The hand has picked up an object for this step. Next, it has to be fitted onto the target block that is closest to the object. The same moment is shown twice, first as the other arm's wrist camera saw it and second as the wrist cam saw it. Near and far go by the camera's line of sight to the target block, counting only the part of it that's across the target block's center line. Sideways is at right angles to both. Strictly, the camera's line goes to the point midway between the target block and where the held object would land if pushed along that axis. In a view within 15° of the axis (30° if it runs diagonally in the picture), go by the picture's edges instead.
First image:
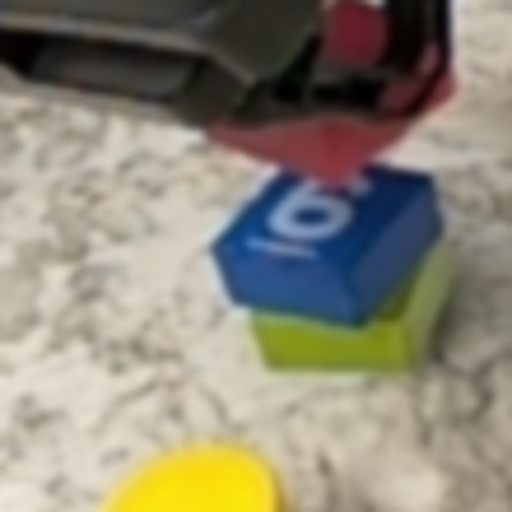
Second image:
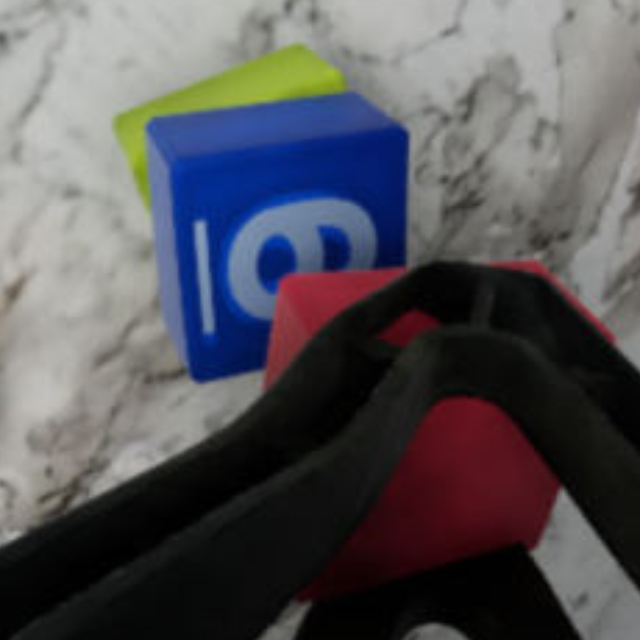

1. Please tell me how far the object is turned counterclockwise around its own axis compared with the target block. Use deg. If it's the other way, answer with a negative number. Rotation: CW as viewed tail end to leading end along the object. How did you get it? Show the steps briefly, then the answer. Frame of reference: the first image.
Across its leading end, its midline runs from (267, 165) to (388, 70)
Matched to the target block, that would run from (278, 169) to (377, 67)
So it's rolled about 9° clockwise
Answer: -9
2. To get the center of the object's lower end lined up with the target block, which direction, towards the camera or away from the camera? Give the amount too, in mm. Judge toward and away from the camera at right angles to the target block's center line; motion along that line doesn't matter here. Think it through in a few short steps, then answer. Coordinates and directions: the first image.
The first image: leading end at (329, 115), target block at (319, 206)
The second image: leading end at (389, 383), target block at (299, 260)
Let g be the gap along the axis, d the offset away from the first image's camera, and s the offset to the right in the first image
s ≈ 5.4 mm
In the first image it looks 15.0 mm out along the axis: 0.8 g + 0.59 d - 0.01 s = 15.0
In the second image it looks -0.9 mm across the axis (right is positive): 0.98 d + 0.18 s = -0.9
Solving: g = 20.2 mm, d = -1.9 mm
Answer: away, 1.9 mm
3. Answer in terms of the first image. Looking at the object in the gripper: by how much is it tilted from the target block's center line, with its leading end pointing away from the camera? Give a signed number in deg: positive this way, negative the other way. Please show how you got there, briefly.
If it were straight, the object would be seen about 57° from end-on
It's seen about 52° from end-on
Its tail end leans 57 - 52 = 5° towards the camera, so its leading end points away from the camera
Answer: 5
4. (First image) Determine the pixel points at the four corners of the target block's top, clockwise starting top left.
(297, 147), (437, 170), (345, 273), (203, 247)
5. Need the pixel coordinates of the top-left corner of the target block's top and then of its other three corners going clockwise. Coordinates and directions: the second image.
(169, 161), (413, 125), (408, 338), (191, 390)
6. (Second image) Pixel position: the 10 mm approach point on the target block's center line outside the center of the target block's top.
(331, 300)
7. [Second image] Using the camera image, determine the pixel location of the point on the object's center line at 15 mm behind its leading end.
(454, 477)
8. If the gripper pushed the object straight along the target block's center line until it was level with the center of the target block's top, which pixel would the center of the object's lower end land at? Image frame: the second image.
(317, 294)
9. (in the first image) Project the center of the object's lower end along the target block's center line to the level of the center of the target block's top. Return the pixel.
(351, 203)
